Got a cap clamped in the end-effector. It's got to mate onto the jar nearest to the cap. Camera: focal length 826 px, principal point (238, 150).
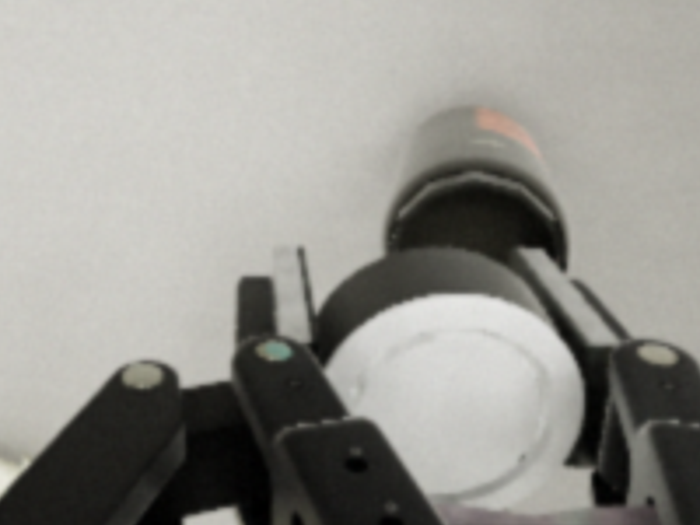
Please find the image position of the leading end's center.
(425, 354)
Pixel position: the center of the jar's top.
(475, 263)
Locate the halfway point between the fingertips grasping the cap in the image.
(400, 291)
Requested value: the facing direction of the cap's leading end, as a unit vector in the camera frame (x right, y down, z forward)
[0.00, -0.35, 0.94]
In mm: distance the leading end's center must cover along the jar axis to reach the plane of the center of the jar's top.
35 mm
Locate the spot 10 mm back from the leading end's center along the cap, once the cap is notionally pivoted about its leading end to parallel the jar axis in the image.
(423, 382)
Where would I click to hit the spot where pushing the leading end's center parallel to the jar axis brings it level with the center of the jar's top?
(431, 281)
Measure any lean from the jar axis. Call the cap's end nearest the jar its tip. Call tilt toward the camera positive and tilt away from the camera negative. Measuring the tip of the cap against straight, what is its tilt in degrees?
+8.9°
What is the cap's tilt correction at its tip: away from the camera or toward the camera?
The tip needs 8.9° away from the camera.
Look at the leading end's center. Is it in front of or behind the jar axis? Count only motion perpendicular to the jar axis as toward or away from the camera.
Behind
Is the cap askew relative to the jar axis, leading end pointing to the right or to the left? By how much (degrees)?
13.9° left
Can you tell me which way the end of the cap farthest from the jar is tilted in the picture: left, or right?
Right
